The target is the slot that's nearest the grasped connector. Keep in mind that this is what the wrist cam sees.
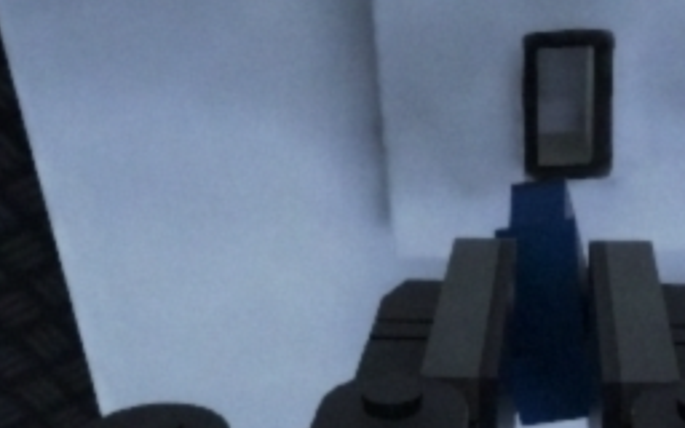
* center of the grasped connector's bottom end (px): (553, 240)
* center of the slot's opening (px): (565, 109)
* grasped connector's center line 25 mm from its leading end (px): (552, 383)
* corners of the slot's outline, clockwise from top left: (536, 48), (594, 45), (592, 166), (537, 169)
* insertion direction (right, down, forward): [-0.03, -0.57, 0.82]
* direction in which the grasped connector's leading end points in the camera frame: [0.04, -0.56, 0.83]
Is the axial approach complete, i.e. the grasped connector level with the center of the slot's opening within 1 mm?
no
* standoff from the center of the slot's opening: 24.1 mm
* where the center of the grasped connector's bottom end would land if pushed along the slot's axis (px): (540, 128)
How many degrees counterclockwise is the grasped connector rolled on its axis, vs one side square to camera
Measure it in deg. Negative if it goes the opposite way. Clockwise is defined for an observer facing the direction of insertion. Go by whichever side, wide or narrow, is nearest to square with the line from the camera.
12
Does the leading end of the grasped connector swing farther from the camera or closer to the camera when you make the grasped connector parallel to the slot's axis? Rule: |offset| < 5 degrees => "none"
none
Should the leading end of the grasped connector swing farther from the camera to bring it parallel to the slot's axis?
no
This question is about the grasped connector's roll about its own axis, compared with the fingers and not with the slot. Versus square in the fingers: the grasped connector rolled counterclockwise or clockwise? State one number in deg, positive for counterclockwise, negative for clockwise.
12
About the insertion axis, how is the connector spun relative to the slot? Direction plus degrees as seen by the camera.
CCW 11°
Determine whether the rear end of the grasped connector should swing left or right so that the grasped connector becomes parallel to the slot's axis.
right
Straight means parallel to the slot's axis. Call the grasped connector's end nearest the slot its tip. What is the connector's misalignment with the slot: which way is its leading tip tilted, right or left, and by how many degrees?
Right, 4 degrees
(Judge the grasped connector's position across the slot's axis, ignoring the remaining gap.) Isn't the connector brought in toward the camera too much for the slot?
No
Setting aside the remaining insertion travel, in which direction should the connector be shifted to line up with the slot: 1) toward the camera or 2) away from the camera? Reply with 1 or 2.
1
